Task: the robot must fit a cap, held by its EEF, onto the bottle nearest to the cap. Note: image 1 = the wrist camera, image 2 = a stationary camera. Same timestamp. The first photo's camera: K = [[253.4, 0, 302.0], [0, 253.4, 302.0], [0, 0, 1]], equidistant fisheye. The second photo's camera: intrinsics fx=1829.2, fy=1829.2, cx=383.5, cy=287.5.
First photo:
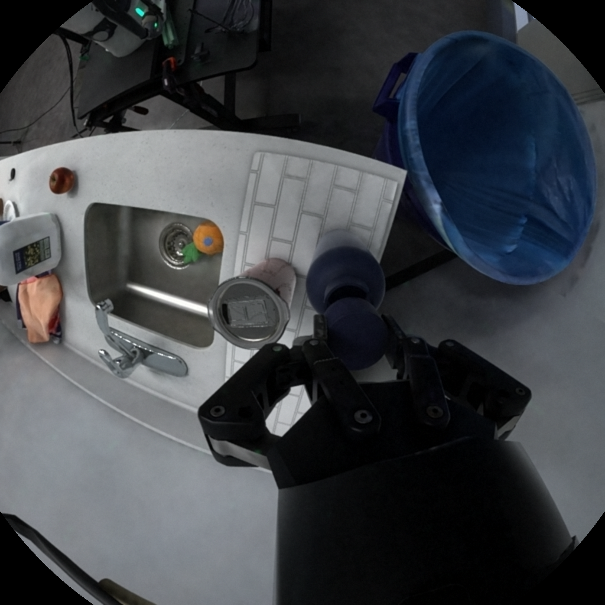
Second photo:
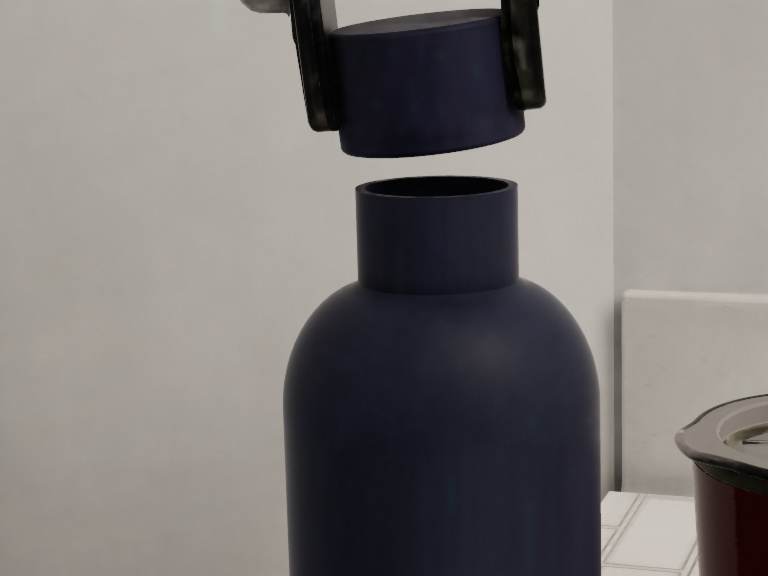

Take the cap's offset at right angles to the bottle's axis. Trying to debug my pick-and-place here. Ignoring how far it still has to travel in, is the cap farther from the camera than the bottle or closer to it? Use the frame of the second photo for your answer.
Farther
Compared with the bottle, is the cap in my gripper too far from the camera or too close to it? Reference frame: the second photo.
It's too far from the camera.
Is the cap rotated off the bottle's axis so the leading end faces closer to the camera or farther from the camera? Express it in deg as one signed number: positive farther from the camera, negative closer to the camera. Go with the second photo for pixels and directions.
2
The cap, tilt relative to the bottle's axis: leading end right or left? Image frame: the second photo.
right
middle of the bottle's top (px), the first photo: (348, 306)
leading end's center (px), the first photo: (350, 324)
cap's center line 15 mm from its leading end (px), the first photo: (353, 334)
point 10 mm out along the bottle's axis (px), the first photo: (349, 312)
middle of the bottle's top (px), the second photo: (436, 186)
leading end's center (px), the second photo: (433, 141)
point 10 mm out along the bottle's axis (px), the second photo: (435, 141)
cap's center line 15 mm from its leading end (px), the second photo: (425, 76)
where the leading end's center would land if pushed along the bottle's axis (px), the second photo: (434, 180)
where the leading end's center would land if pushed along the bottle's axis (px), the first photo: (349, 319)
